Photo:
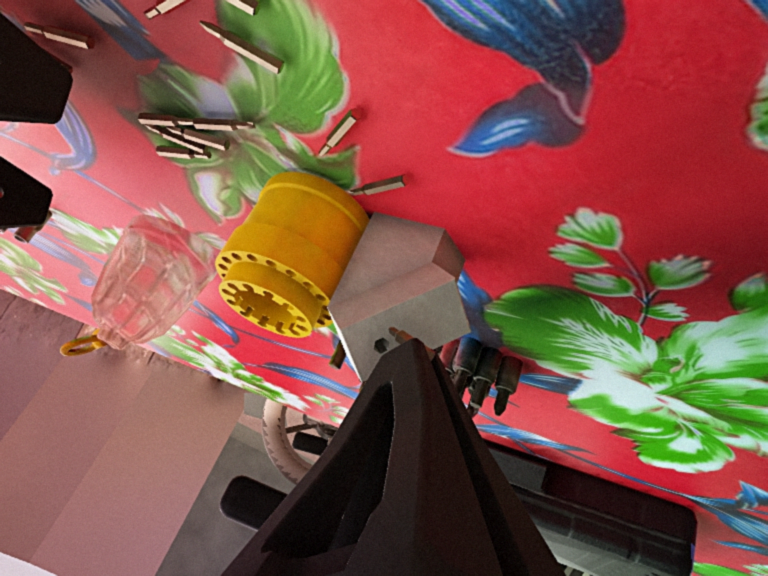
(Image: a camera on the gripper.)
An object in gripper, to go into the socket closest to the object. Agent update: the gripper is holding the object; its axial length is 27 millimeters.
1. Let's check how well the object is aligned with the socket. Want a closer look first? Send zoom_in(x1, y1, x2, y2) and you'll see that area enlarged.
zoom_in(330, 270, 440, 380)
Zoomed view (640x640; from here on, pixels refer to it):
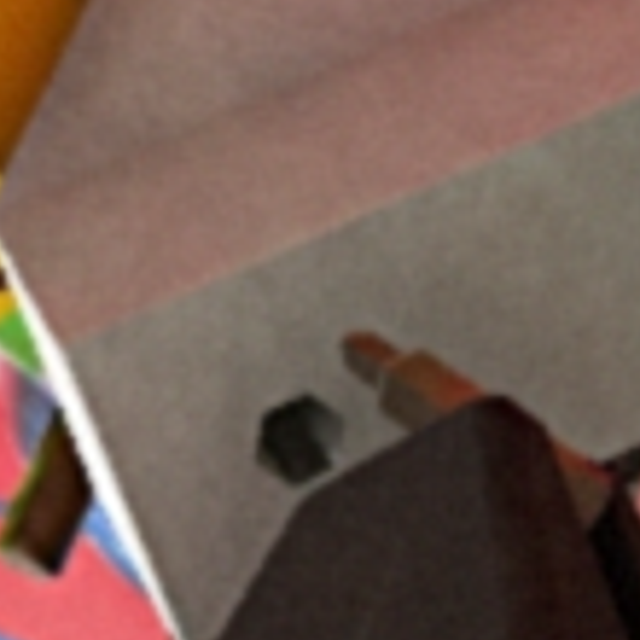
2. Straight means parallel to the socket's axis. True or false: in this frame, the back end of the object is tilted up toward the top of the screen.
True
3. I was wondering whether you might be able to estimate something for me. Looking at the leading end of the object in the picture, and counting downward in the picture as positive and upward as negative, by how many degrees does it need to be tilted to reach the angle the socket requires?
-4°
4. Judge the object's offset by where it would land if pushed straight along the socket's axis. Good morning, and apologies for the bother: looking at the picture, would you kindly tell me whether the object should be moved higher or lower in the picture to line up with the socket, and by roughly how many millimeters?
Lower, by 7.7 mm
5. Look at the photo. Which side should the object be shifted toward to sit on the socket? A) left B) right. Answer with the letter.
A
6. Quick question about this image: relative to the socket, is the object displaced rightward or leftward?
It's displaced rightward.
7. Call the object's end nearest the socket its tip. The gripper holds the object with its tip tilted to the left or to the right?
The tip is tilted to the left.
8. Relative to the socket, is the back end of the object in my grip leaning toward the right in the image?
Yes
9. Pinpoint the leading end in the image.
(348, 342)
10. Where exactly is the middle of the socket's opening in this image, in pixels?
(300, 440)
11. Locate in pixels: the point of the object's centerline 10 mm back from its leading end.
(424, 396)
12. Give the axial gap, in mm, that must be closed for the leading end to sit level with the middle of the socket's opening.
4.7 mm
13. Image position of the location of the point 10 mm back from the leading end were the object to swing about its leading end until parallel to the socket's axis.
(404, 413)
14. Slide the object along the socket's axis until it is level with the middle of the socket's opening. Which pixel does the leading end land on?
(323, 311)
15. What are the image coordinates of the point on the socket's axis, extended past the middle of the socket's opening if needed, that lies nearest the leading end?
(324, 474)
